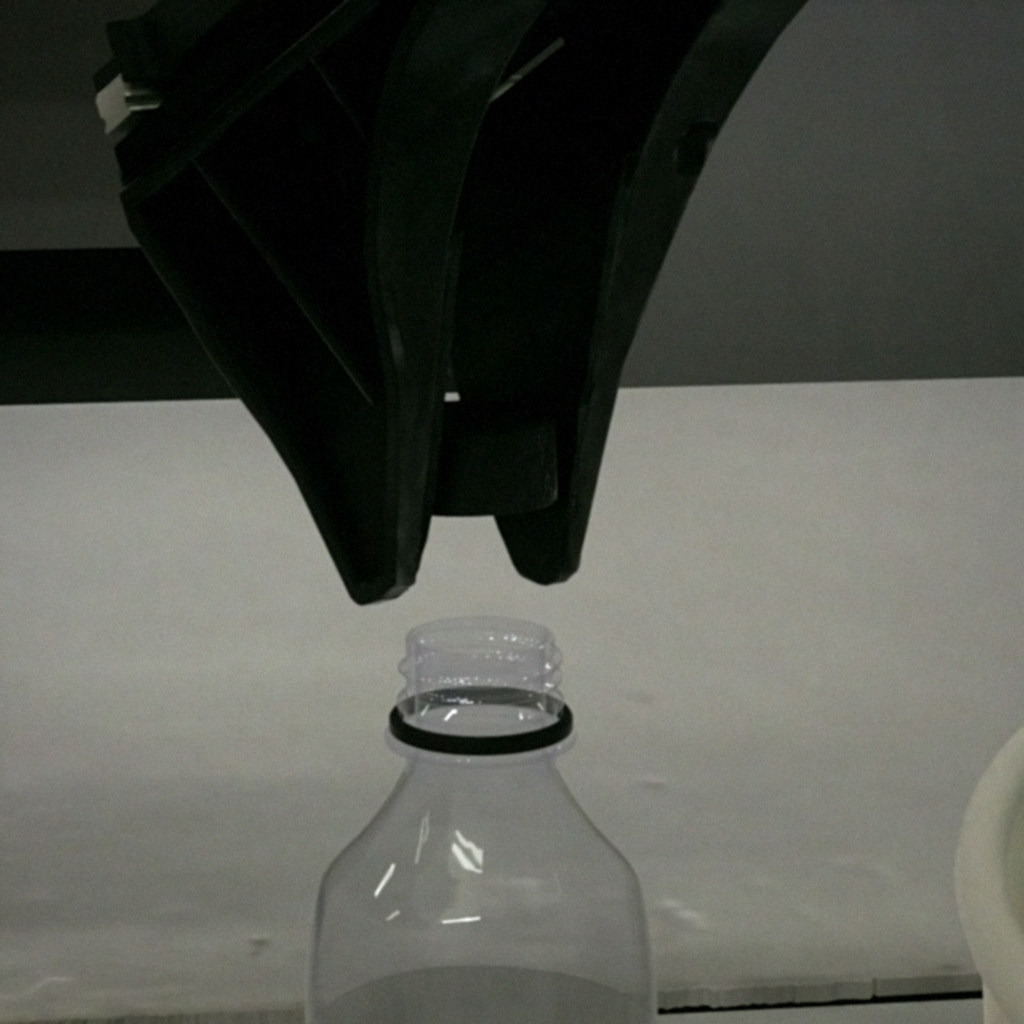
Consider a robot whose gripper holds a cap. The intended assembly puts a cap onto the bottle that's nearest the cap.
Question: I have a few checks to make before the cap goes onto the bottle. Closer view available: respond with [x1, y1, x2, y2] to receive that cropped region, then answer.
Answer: [370, 330, 780, 740]
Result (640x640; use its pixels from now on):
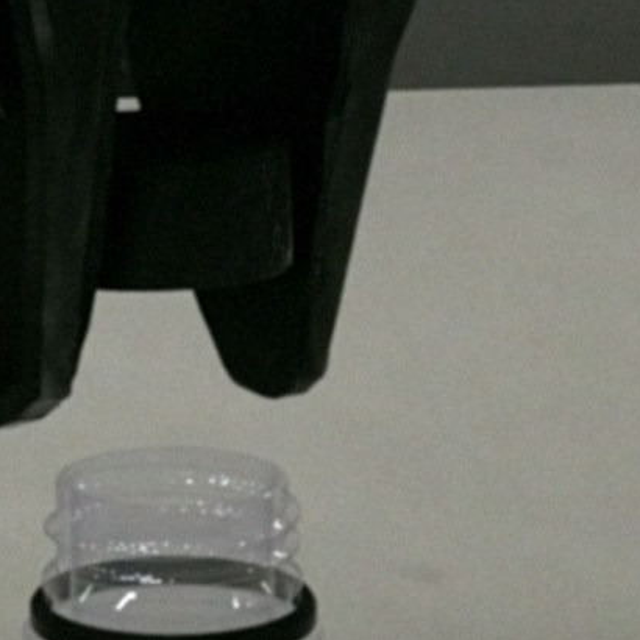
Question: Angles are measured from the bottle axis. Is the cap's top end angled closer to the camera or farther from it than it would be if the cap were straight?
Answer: It's angled farther from the camera.
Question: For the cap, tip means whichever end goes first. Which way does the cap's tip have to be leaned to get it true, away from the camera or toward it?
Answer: Away
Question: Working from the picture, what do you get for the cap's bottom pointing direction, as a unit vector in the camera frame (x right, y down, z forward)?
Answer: [0.01, 0.98, 0.21]
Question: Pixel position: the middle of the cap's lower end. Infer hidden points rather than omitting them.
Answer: [151, 263]
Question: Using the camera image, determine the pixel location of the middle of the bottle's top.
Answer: [171, 477]
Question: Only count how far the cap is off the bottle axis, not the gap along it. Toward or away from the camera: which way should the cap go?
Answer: Toward the camera
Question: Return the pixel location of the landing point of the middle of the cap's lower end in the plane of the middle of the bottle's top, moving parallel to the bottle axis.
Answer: [151, 468]
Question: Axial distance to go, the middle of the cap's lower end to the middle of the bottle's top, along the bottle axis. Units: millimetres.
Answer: 23 mm
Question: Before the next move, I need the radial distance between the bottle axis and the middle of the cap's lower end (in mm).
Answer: 4
